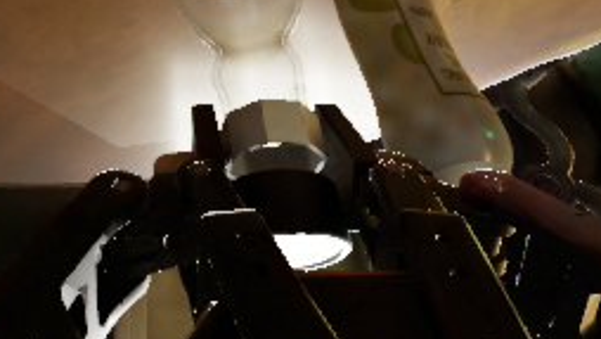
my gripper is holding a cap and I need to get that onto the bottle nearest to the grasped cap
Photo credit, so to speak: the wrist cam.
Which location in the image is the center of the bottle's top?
(275, 166)

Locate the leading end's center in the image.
(273, 194)

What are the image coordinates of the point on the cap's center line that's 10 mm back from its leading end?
(279, 229)

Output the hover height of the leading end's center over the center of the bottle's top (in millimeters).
6.7

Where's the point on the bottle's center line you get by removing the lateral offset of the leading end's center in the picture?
(279, 188)

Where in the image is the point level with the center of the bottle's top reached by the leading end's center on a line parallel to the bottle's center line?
(269, 172)

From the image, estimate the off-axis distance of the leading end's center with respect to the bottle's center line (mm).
4.2
